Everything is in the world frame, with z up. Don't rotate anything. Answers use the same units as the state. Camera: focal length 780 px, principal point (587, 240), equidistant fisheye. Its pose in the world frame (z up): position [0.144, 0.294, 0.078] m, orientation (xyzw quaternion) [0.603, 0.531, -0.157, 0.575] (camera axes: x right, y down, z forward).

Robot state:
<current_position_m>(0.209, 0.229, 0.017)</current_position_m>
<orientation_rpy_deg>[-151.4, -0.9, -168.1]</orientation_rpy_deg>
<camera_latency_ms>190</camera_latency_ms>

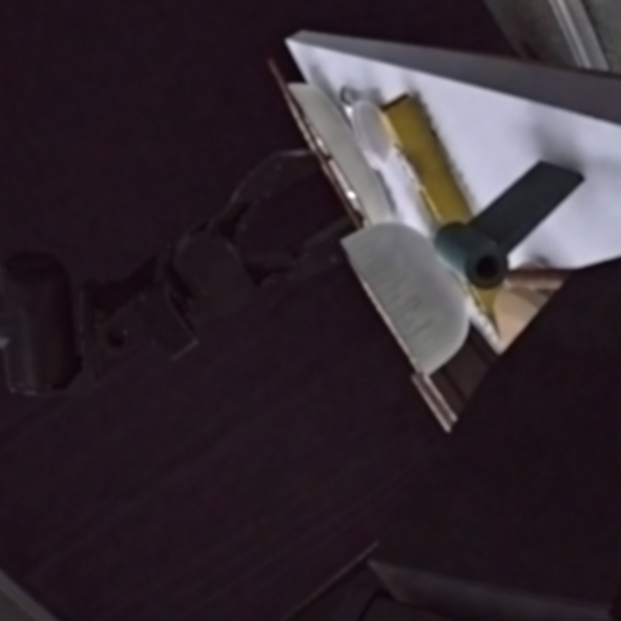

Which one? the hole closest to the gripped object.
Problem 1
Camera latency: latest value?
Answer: 190 ms
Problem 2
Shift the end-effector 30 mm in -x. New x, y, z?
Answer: (0.179, 0.229, 0.017)
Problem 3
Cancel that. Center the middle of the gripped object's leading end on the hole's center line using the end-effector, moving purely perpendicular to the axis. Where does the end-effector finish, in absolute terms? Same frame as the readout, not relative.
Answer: (0.206, 0.229, 0.020)
